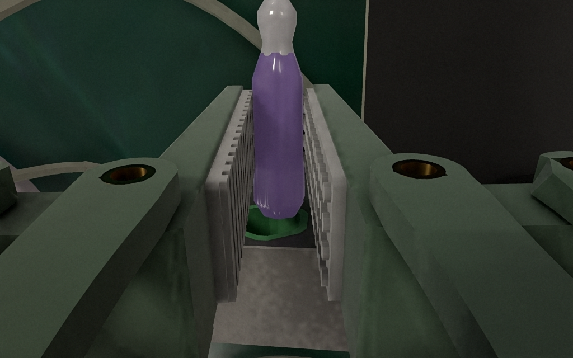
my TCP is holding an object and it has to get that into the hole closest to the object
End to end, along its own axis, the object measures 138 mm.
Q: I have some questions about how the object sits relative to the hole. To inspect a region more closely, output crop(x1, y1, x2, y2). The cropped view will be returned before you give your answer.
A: crop(170, 40, 420, 290)
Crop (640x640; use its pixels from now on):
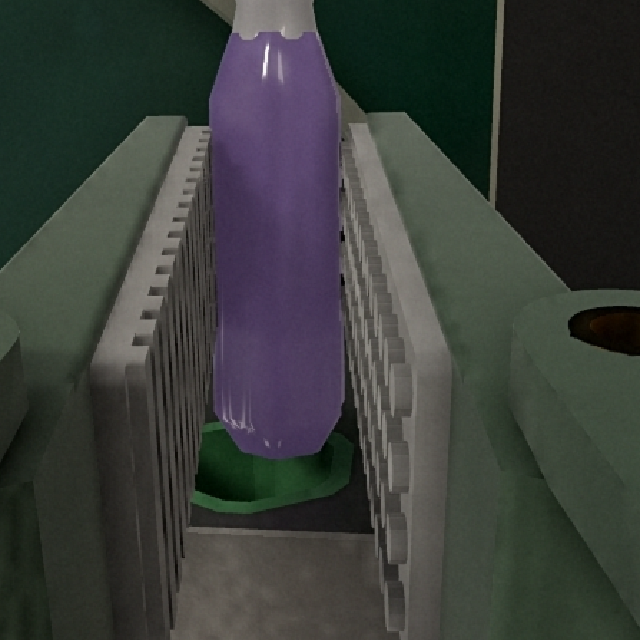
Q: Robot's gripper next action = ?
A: Tilt the object's back end 7° toward the camera, pivoting on its leading end. Move the object 3.7 mm left. Then guide it straight in.
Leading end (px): [281, 444]
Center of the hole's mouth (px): [251, 459]
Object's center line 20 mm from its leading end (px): [278, 282]
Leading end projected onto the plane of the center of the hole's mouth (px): [281, 462]
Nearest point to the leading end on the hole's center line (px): [250, 442]
